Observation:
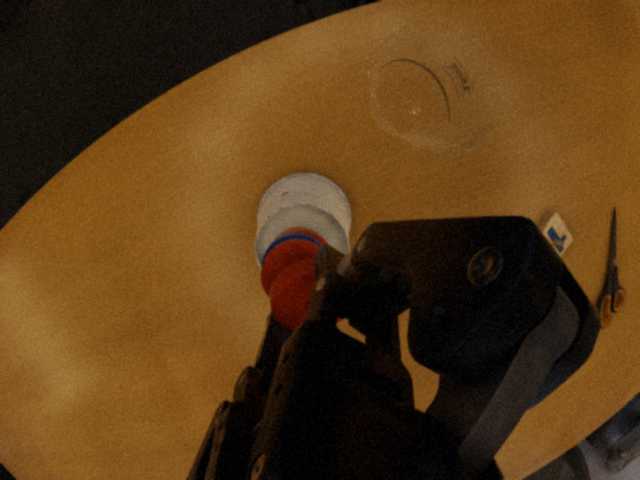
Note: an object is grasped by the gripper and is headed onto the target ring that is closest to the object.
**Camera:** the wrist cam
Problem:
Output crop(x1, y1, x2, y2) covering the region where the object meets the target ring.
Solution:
crop(180, 160, 380, 360)
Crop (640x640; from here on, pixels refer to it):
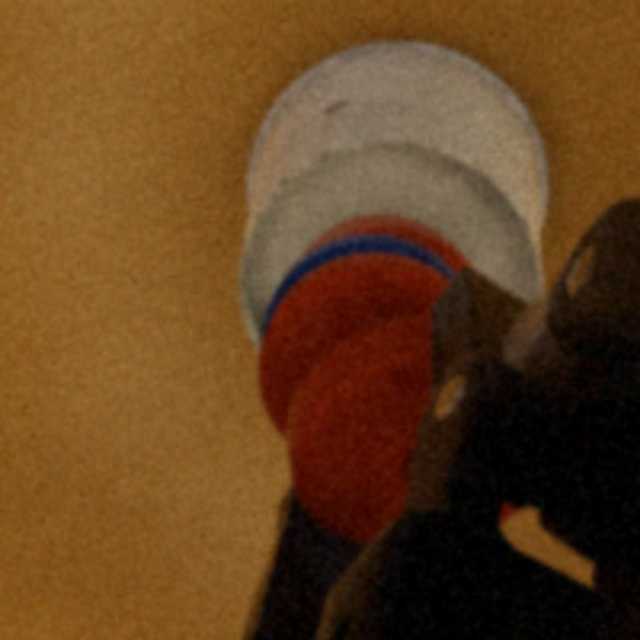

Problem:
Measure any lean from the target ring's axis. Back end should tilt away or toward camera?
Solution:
toward

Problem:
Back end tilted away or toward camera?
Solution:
away

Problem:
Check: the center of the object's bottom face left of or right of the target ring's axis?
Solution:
right

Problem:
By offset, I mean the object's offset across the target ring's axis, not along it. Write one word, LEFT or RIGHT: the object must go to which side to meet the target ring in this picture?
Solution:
LEFT

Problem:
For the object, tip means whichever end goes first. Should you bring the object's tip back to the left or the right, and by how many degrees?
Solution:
The right, 12.0°

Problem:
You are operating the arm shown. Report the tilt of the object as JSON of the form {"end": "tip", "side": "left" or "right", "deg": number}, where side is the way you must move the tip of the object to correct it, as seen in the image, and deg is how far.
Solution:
{"end": "tip", "side": "right", "deg": 12.0}

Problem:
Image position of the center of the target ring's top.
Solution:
[374, 380]

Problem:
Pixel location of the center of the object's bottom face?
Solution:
[415, 420]

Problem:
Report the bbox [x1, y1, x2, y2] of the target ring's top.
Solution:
[259, 268, 491, 482]

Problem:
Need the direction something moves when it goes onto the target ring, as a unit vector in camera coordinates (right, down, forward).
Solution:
[-0.03, -0.25, 0.97]

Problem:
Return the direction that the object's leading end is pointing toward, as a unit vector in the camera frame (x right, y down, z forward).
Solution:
[-0.23, -0.48, 0.85]

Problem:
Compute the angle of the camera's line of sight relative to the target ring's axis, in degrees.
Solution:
21.5

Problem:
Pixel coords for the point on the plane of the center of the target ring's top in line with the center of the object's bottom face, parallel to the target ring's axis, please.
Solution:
[414, 381]
